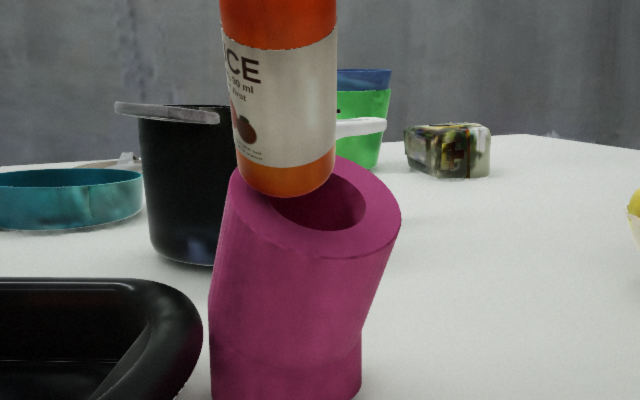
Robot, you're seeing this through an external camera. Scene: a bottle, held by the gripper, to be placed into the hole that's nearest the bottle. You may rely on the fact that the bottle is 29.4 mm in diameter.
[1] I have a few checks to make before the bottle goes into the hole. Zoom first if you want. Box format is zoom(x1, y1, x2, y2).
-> zoom(110, 0, 460, 350)
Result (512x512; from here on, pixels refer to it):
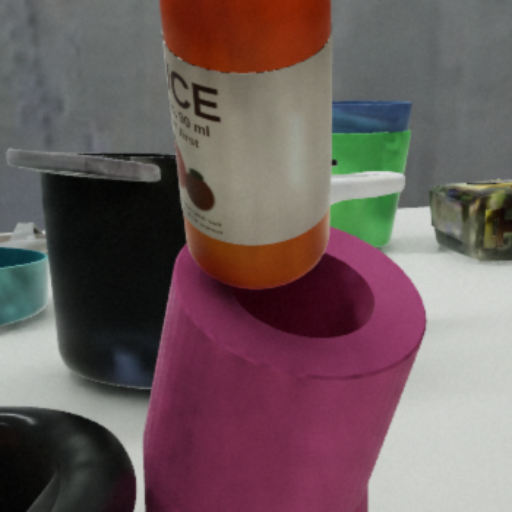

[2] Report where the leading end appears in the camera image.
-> (259, 253)

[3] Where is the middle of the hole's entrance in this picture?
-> (302, 288)

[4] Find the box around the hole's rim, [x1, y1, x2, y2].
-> [229, 244, 374, 338]

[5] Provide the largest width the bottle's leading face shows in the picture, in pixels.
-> 120 px

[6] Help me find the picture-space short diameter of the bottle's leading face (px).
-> 79 px

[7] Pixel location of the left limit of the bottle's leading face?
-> (200, 247)

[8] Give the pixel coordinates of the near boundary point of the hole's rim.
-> (292, 334)

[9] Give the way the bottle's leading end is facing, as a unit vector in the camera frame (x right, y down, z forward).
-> [0.01, 0.73, 0.69]

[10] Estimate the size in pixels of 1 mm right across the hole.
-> 4.9

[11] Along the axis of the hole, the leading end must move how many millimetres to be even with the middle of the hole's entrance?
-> 3.8 mm

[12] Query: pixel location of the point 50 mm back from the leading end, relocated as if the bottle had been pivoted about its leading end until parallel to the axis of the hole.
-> (313, 28)

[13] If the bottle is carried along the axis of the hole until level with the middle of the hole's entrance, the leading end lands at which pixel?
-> (255, 267)

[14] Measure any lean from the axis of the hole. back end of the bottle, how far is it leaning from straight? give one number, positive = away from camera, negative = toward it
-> -8°

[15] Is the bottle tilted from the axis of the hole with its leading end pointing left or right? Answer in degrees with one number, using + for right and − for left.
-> 12

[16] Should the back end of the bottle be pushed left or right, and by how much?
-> Right, 12°

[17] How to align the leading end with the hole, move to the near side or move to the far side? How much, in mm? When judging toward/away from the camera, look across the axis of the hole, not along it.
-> Near side, 3.0 mm

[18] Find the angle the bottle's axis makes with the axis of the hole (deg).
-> 15°
